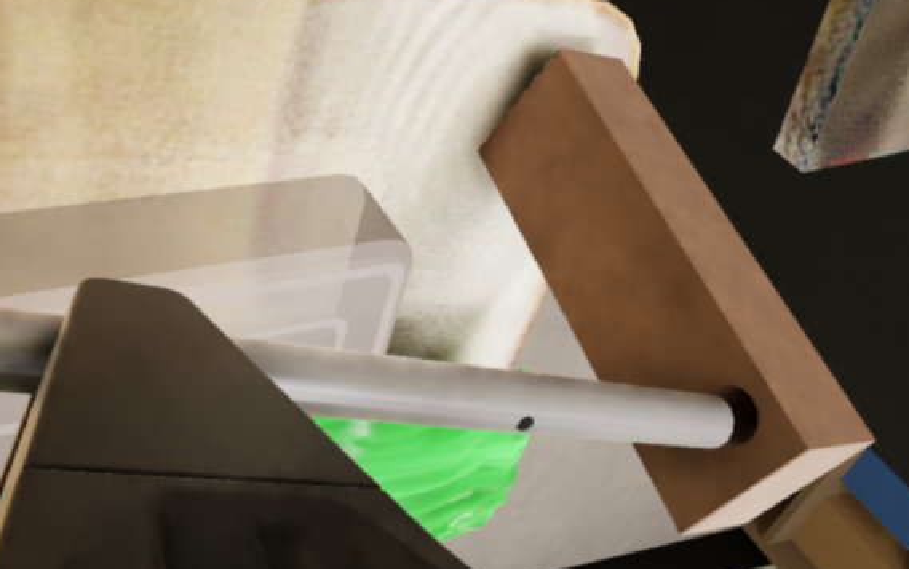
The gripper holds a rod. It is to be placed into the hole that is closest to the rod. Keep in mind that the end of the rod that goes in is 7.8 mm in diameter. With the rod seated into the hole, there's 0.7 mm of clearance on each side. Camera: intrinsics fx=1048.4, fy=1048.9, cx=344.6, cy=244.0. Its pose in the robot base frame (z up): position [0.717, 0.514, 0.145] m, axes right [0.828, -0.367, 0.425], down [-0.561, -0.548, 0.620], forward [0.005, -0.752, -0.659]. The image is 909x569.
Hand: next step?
Tilt the rod's back end 7 degrees toward the bottom of the picture, pivoting on its leading end. Move the rod 0.8 mm toward the top of the picture and 1.8 mm further from the camera. Then slide it straight in.
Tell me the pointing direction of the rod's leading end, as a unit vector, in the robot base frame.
[0.60, -0.79, 0.09]
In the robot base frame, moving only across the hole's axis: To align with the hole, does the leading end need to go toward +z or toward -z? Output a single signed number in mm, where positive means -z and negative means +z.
1.7
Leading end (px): [715, 422]
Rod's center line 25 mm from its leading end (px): [596, 410]
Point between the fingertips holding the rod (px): [100, 328]
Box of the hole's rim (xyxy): [706, 385, 758, 445]
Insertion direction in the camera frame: [0.83, 0.03, 0.56]
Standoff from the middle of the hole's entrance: 6.5 mm
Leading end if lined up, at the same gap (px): [704, 418]
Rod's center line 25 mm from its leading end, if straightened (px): [597, 434]
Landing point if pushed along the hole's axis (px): [742, 419]
